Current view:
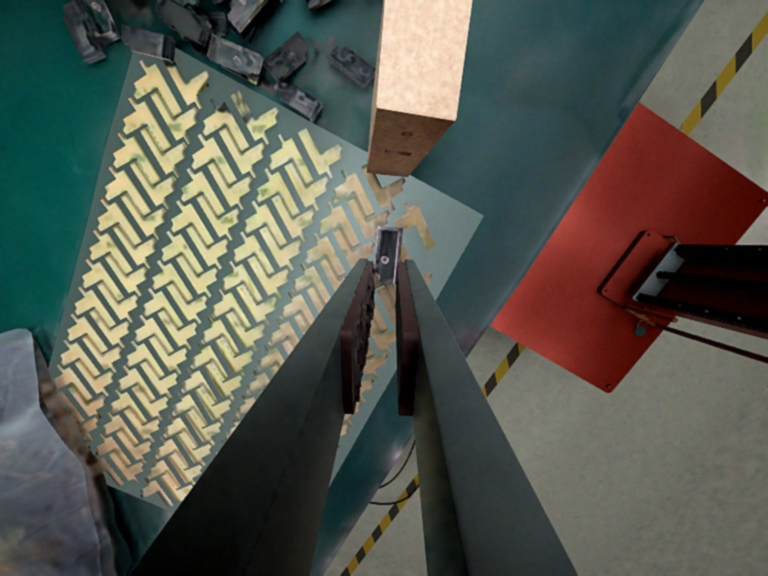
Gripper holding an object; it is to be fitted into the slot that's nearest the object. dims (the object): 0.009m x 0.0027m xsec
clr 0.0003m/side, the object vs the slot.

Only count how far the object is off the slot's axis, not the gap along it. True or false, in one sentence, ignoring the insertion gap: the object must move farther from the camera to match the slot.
True, it must move farther from the camera.
